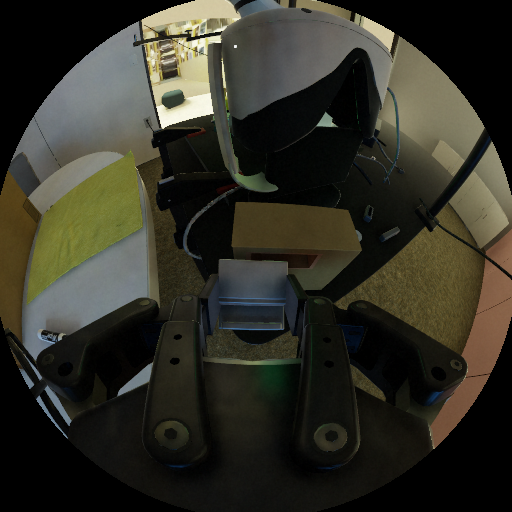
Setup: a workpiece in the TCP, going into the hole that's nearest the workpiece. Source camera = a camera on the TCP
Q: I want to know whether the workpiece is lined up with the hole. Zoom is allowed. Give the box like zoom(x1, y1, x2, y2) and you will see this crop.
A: zoom(150, 180, 390, 420)
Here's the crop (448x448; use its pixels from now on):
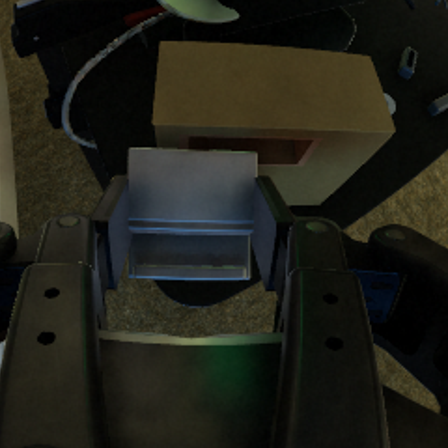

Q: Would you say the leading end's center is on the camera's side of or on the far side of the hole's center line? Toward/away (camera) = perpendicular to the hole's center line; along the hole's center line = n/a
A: camera's side

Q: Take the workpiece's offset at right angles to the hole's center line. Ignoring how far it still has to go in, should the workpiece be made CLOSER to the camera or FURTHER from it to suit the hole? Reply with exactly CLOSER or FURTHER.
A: FURTHER

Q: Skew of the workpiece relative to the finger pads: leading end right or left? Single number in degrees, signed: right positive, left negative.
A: 0

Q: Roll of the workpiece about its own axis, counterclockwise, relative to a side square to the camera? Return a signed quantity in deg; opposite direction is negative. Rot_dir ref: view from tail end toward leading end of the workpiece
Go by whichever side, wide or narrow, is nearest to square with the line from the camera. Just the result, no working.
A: -2

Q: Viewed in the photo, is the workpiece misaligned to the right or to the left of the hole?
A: Left

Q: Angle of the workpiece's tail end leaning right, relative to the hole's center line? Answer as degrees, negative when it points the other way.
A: -1

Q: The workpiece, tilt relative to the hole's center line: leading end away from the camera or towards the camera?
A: towards

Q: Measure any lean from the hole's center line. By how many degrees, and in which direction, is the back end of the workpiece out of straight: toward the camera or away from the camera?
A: 7°, away from the camera

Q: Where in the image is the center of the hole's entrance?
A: x=248, y=152

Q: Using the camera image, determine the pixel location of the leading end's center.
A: x=192, y=158

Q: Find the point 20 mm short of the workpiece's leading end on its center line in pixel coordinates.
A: x=191, y=213

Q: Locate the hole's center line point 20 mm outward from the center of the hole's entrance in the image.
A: x=251, y=204

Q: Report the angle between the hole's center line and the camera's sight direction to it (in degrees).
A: 63

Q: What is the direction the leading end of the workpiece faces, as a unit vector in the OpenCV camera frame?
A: [0.01, -0.93, 0.38]

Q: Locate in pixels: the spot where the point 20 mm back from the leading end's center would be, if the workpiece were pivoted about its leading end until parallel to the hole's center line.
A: x=191, y=212

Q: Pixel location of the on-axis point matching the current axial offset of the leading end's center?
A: x=248, y=159

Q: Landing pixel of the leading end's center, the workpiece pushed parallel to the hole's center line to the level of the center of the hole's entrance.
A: x=192, y=150
